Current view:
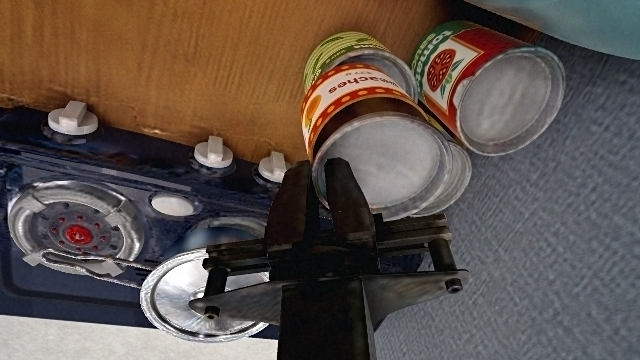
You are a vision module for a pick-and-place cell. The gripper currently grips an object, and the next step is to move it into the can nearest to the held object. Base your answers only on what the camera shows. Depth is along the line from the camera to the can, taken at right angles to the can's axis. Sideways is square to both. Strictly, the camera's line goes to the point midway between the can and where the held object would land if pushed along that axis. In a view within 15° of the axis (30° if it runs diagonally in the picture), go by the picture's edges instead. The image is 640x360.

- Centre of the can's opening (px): [373, 154]
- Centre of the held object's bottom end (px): [379, 163]
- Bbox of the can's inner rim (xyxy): [312, 96, 432, 204]
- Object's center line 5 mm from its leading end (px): [380, 170]
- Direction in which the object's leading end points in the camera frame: [-0.04, -0.66, 0.75]
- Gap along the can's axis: 9.1 mm
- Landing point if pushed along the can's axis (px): [374, 154]
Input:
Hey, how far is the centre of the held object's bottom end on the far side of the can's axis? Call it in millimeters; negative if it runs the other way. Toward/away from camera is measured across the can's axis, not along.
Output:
0.4
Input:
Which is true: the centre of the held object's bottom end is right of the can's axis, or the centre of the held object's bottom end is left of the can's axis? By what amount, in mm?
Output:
Right, 0.5 mm
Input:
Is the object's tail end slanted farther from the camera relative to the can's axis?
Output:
Yes
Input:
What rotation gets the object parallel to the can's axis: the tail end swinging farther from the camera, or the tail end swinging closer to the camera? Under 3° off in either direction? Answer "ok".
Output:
Closer
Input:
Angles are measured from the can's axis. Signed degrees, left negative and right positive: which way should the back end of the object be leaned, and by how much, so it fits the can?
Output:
+9°
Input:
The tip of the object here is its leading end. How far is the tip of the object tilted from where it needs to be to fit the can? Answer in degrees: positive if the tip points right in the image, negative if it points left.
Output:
+9°
